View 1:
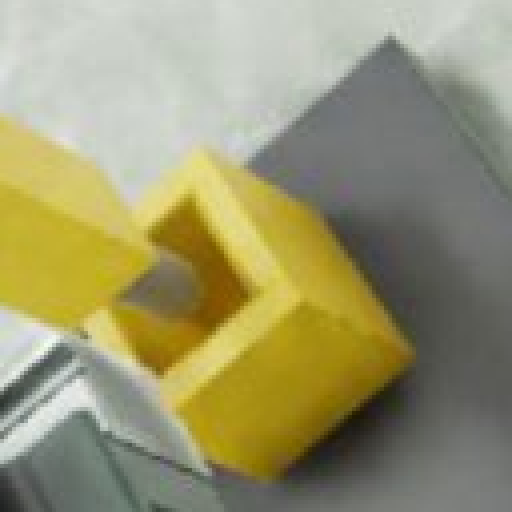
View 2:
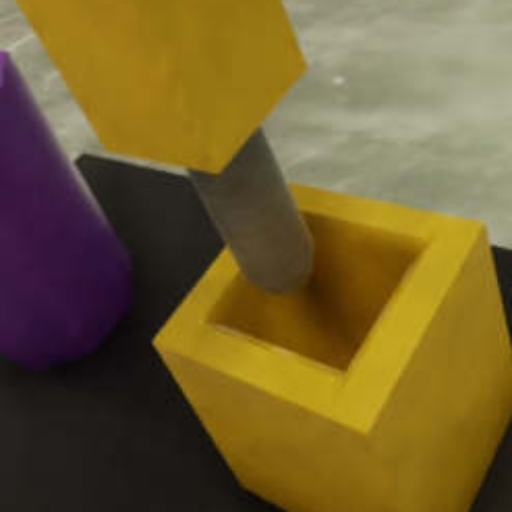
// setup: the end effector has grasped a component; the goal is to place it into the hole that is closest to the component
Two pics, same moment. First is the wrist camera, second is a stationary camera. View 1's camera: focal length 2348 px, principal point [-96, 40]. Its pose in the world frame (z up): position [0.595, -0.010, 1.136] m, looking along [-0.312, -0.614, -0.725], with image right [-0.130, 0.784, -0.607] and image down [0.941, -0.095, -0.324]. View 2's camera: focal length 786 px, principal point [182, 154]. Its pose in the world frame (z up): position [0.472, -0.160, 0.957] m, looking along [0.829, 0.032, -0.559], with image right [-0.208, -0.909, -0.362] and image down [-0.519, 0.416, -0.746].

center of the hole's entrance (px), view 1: [172, 287]
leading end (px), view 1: [182, 295]
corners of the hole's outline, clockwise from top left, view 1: [93, 280], [190, 193], [256, 295], [154, 383]
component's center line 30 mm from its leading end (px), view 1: [50, 234]
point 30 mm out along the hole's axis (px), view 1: [34, 221]
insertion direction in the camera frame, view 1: [0.61, 0.32, 0.73]
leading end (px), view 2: [286, 275]
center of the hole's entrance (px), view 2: [313, 282]
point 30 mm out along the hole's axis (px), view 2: [215, 42]
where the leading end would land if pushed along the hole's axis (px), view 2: [289, 283]
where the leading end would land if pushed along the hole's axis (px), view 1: [187, 298]
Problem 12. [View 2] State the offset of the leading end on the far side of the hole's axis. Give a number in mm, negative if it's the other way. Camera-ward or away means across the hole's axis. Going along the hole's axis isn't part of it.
1.2
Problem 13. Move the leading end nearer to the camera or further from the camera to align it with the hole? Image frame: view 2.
nearer
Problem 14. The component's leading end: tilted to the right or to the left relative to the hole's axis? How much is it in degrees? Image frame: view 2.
right, 2 deg
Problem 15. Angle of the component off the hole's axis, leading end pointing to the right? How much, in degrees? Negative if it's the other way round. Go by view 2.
2
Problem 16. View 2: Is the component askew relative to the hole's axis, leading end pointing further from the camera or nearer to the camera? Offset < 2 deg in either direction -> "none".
none
